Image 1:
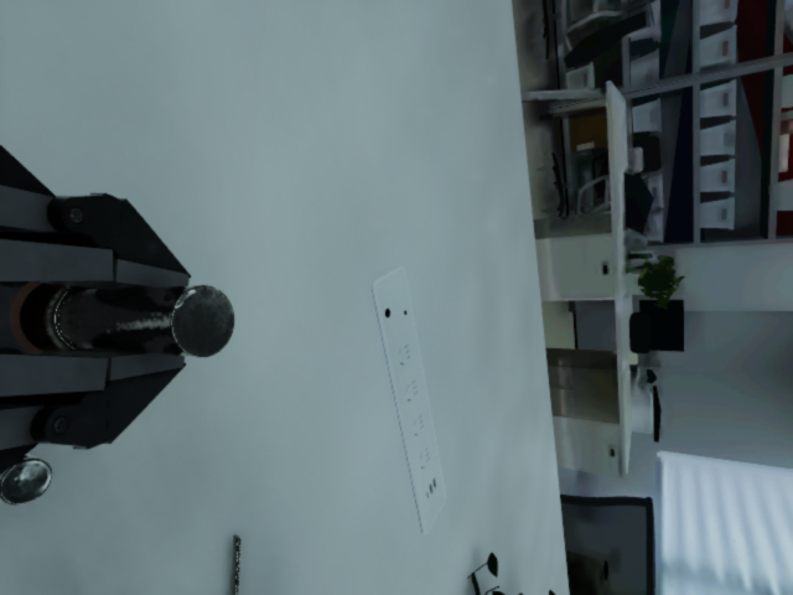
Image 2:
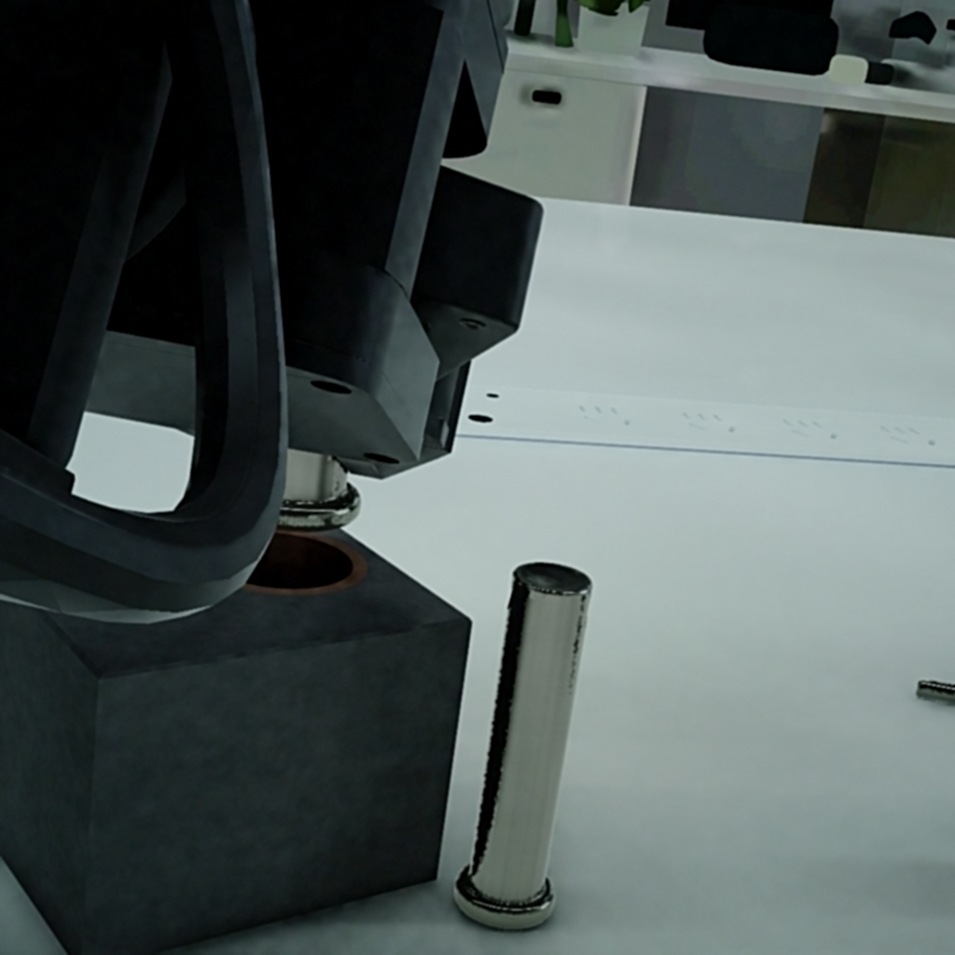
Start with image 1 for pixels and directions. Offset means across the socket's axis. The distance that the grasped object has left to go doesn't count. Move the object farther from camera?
No
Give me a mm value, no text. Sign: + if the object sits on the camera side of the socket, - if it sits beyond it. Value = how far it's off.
-2
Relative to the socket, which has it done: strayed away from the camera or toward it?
away
